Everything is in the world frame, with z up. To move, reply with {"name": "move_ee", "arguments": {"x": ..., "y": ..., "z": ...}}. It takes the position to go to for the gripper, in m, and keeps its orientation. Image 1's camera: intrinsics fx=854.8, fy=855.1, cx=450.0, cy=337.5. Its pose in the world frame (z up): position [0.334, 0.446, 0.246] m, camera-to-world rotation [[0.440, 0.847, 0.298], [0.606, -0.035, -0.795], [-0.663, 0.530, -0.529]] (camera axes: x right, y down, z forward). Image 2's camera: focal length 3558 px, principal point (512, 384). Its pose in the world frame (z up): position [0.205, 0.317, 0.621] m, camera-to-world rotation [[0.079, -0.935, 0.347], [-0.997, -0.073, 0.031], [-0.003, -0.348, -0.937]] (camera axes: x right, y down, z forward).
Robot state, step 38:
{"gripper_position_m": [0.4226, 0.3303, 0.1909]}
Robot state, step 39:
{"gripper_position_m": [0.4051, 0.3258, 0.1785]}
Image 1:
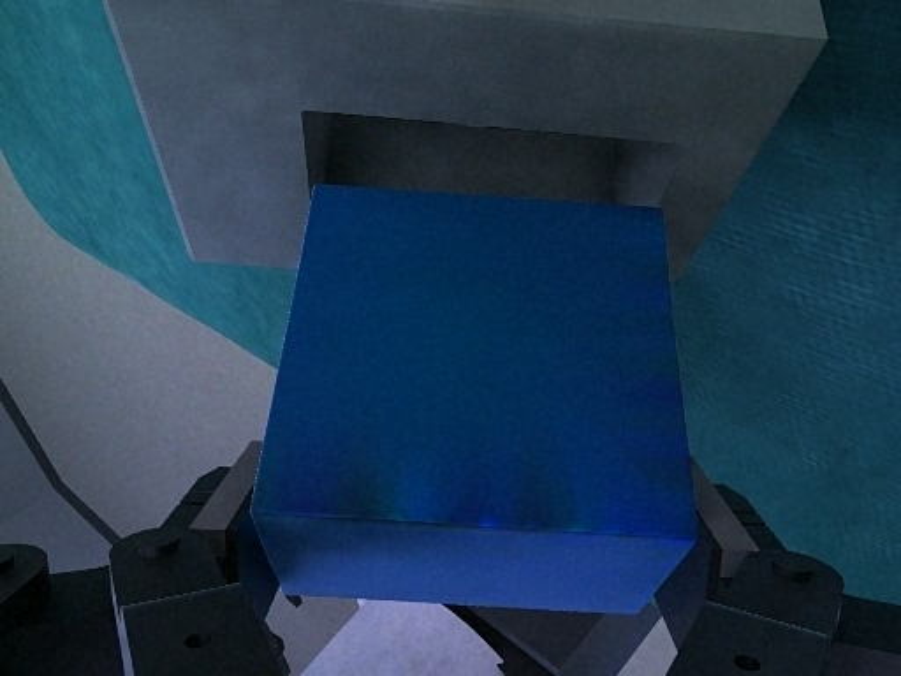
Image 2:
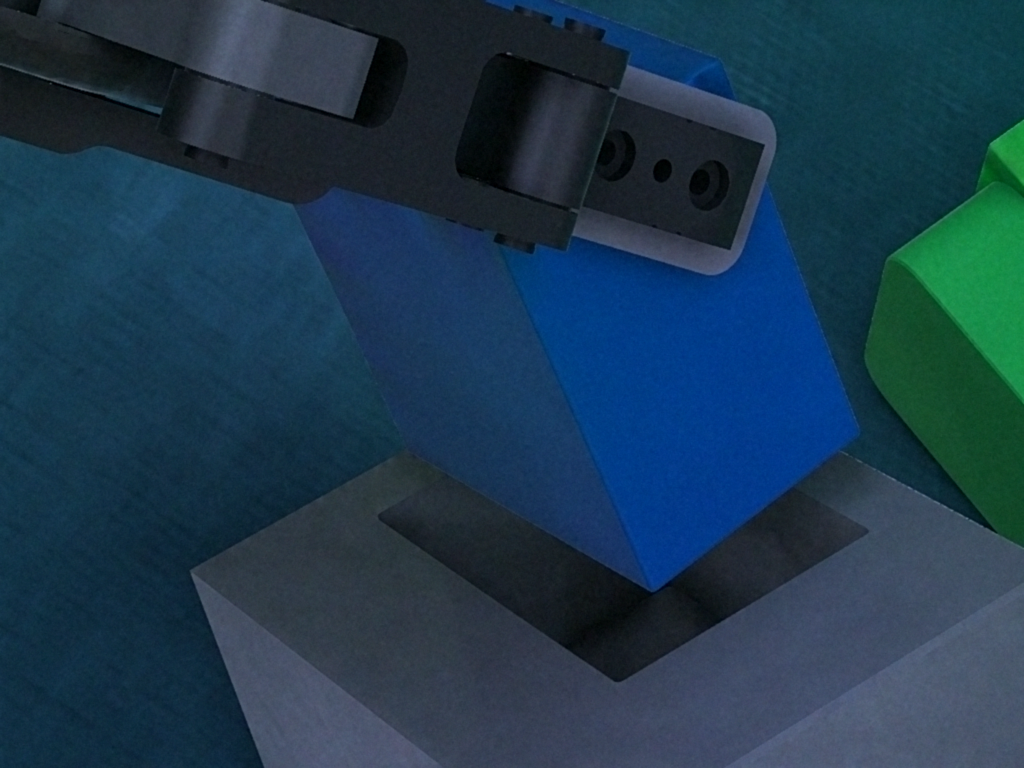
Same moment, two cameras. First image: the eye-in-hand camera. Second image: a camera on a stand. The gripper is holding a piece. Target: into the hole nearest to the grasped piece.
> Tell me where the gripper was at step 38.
[0.4226, 0.3303, 0.1909]
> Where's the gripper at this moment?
[0.4051, 0.3258, 0.1785]
